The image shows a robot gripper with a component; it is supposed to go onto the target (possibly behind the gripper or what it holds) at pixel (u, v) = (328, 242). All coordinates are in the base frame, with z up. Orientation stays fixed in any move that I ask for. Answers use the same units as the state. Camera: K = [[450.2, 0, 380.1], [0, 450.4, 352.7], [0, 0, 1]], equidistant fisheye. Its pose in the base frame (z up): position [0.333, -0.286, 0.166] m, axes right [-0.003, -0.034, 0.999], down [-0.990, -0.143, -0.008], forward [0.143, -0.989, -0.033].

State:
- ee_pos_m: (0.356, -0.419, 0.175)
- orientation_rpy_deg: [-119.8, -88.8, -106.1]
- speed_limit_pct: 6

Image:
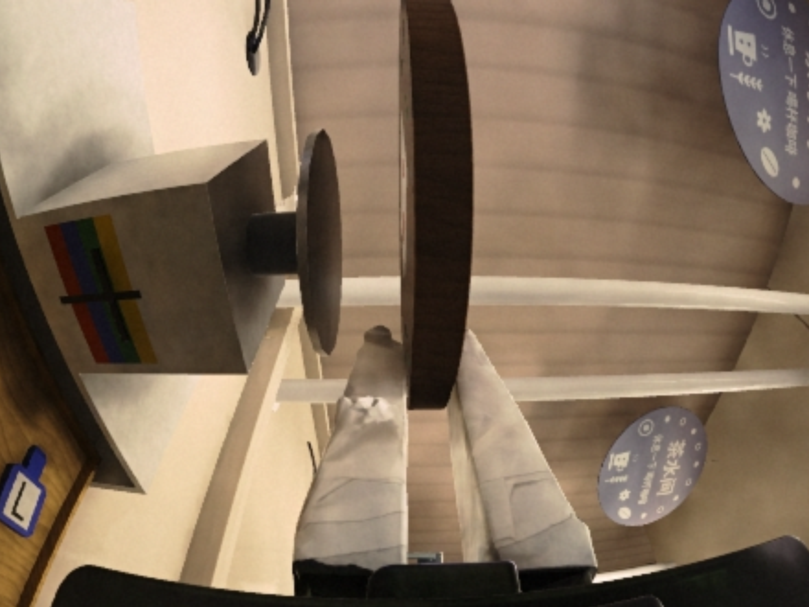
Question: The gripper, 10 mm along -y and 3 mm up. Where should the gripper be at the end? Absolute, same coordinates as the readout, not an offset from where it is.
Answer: (0.356, -0.429, 0.178)
